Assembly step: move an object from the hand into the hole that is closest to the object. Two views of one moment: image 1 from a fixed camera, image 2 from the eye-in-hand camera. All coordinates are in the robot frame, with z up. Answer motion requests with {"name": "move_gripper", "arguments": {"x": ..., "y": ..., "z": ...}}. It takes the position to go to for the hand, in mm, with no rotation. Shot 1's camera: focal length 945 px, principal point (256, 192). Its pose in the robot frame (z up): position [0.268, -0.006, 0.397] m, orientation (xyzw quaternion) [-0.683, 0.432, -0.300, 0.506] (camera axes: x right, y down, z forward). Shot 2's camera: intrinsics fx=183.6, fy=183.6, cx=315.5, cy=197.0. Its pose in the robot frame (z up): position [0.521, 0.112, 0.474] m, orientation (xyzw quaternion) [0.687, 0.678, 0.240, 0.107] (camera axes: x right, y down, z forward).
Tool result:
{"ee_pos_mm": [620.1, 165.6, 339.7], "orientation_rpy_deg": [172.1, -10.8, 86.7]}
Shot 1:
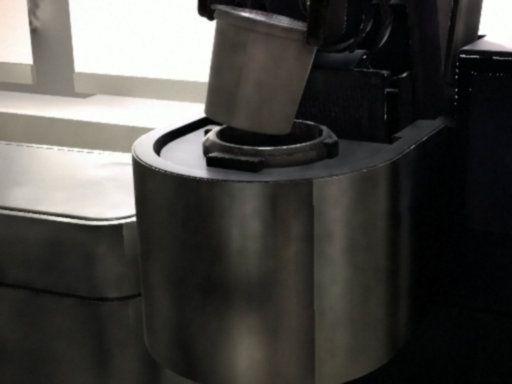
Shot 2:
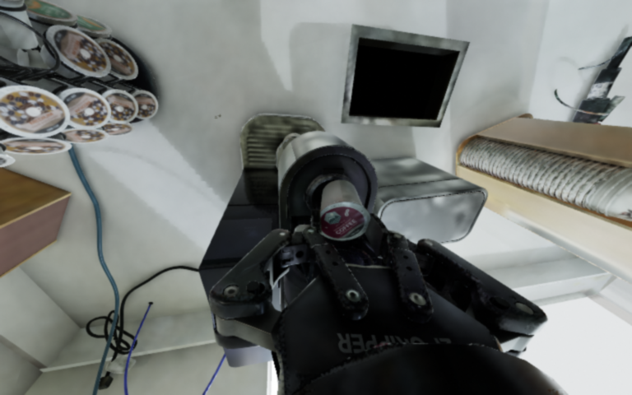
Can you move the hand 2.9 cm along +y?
{"name": "move_gripper", "arguments": {"x": 620.1, "y": 194.6, "z": 339.7}}
